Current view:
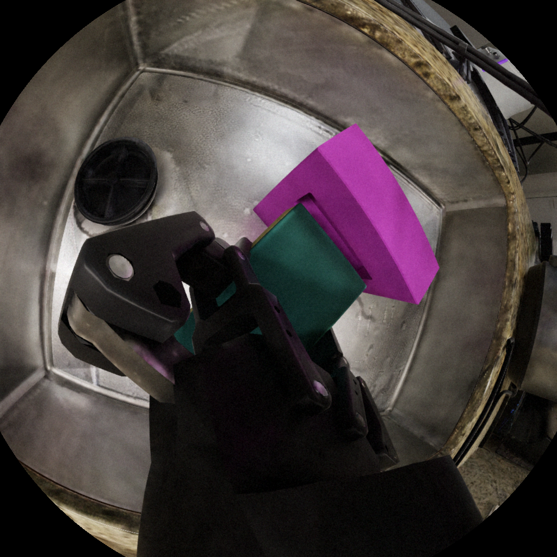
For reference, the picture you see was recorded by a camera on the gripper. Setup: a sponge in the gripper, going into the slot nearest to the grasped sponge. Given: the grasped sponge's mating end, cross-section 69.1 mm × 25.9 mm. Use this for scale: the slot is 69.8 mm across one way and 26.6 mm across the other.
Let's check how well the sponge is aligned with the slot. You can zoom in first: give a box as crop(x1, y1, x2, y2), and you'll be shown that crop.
crop(210, 140, 410, 340)
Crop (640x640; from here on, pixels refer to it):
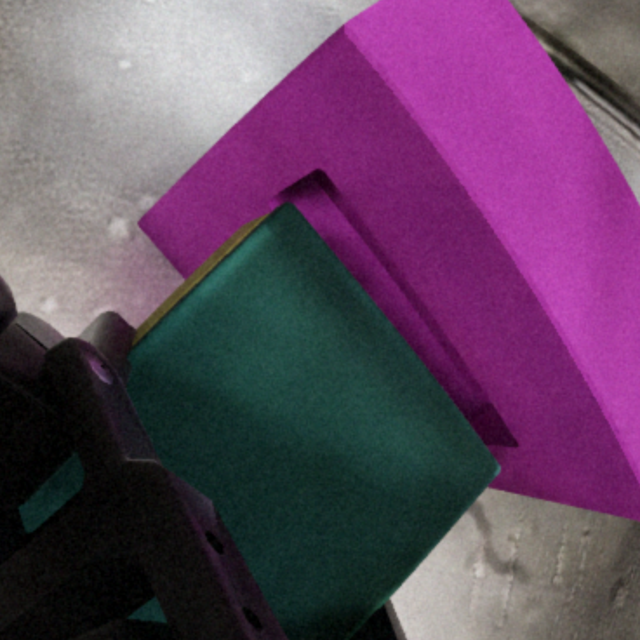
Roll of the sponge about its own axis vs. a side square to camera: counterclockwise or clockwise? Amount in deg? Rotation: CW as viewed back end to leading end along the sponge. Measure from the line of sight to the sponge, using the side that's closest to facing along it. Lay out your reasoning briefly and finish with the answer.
Across its leading end, its midline runs from (266, 208) to (472, 455)
Square to the camera, that would run from (253, 226) to (501, 458)
So it's rolled about 21° clockwise
Answer: clockwise, 21°
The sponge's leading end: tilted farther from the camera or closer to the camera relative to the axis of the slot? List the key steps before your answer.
Leading end at (380, 340)
30 mm back along its center line: (277, 449)
If it were straight, that would be at (277, 446)
The difference has a component of 3.7 px farther from the camera
At about 1.18 px/mm, that's 3.7 / 1.18 = 3.1 mm
Its back end leans asin(3.1 / 30) = 6° that way, so its leading end points closer to the camera
Answer: closer
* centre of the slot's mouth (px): (396, 321)
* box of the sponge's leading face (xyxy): [246, 197, 509, 467]
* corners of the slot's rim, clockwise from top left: (263, 200), (320, 166), (523, 449), (447, 439)
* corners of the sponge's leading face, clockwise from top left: (246, 218), (291, 197), (509, 467), (441, 446)
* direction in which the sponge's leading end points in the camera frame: [0.69, -0.72, 0.07]
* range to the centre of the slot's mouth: 14.4 cm
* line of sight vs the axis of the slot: 63°
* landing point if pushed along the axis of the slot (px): (399, 320)
